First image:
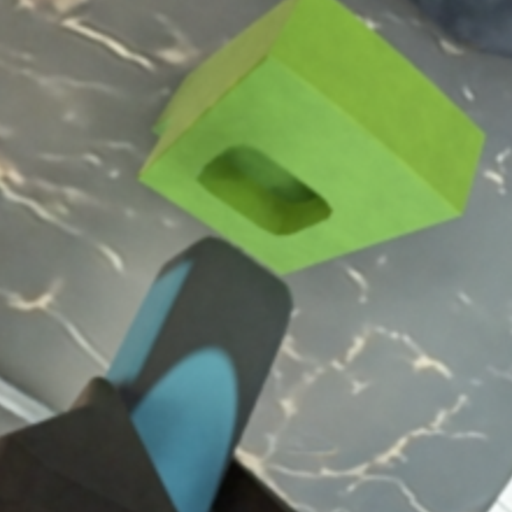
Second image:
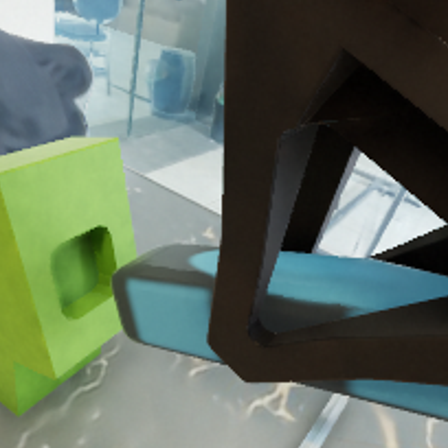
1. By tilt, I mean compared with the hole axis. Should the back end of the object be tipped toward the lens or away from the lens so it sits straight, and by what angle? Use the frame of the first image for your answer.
Away from the lens, 5°

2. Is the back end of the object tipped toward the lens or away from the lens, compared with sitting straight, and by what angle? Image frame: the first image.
Toward the lens, 5°

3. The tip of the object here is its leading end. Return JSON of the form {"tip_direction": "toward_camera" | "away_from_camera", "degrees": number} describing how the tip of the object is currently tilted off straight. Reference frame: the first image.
{"tip_direction": "away_from_camera", "degrees": 5}

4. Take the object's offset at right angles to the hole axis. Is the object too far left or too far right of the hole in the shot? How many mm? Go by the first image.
Right, 1.9 mm

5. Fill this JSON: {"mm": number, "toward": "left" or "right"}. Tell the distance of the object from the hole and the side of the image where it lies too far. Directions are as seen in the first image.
{"mm": 1.9, "toward": "right"}

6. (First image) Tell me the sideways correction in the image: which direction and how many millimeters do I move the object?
Left, 1.9 mm

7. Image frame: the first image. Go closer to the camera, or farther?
Closer.

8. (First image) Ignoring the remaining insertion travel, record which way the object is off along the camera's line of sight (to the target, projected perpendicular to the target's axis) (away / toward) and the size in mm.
Away, 5.0 mm

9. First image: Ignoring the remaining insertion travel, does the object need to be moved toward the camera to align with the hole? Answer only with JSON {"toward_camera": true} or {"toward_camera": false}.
{"toward_camera": true}
